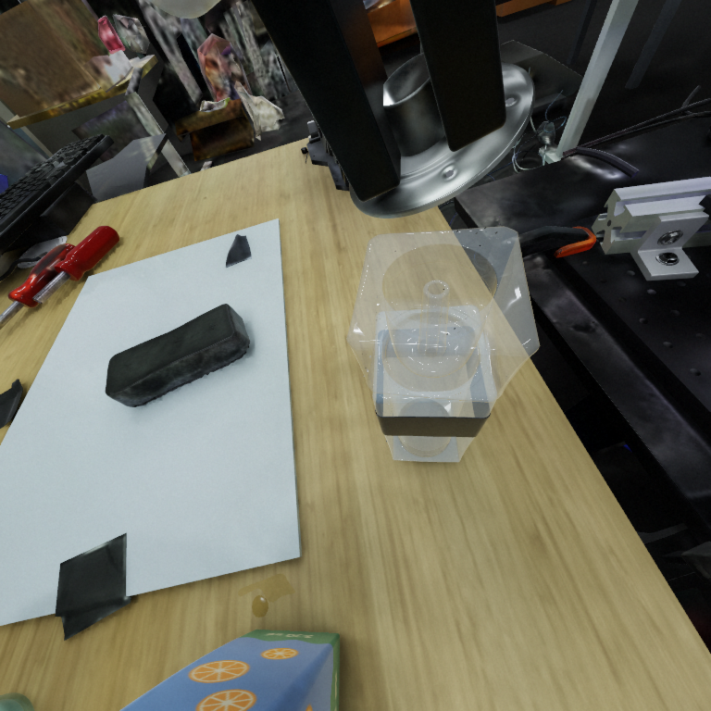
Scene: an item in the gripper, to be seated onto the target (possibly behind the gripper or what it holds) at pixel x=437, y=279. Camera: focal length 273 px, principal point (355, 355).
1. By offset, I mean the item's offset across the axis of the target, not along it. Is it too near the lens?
Yes
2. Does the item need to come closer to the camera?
No.
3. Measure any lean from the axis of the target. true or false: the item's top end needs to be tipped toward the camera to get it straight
false
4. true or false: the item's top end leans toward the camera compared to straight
true
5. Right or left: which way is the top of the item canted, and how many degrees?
Left, 18 degrees
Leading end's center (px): (427, 144)
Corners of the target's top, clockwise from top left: (368, 233), (517, 223), (544, 352), (343, 344)
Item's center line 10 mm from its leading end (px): (406, 79)
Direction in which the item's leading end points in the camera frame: [0.51, 0.36, 0.78]
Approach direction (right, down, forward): [0.19, 0.51, 0.84]
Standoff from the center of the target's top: 34 mm
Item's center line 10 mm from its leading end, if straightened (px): (429, 64)
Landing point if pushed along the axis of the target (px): (423, 286)
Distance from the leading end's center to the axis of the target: 4 mm
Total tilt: 21°
